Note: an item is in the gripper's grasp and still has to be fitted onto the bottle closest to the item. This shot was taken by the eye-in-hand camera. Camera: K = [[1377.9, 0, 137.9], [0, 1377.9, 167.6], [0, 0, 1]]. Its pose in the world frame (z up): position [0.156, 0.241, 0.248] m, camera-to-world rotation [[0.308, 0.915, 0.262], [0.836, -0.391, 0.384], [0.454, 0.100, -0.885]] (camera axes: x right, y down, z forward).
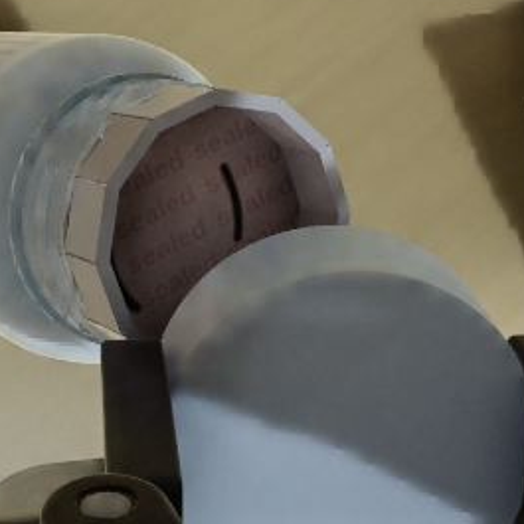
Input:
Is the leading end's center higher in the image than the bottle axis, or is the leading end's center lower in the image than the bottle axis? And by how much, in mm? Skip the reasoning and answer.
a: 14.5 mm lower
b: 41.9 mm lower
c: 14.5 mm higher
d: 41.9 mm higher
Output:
a

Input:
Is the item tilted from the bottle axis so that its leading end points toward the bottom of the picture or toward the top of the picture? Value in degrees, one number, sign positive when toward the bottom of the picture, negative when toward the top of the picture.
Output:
-18

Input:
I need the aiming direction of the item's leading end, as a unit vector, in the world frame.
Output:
[0.00, 0.45, -0.89]

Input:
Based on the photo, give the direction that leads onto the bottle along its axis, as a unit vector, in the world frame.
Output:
[0.00, 0.00, -1.00]

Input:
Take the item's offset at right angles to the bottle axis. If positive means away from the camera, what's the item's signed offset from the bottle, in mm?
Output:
+14.1 mm

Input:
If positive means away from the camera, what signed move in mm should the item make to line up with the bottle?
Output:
-14.1 mm

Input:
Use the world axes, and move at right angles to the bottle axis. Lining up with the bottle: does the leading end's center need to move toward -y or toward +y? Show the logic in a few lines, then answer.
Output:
Move toward the bottom of the picture ≈ -14.5 mm, along [0.74, -0.67, 0.00]
Move away from the viewer ≈ -14.1 mm, along [0.67, 0.74, 0.00]
y: -14.5 × -0.67 + -14.1 × 0.74 = -0.7 mm
Answer: -y

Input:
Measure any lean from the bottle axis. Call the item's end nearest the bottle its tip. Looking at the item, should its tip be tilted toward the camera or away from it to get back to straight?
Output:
toward

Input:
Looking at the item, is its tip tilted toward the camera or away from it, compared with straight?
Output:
away
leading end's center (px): (325, 391)
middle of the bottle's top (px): (229, 235)
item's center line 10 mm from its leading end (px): (339, 426)
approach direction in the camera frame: [-0.45, -0.10, 0.89]
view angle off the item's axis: 26°
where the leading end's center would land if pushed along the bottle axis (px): (277, 370)
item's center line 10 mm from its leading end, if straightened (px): (373, 411)
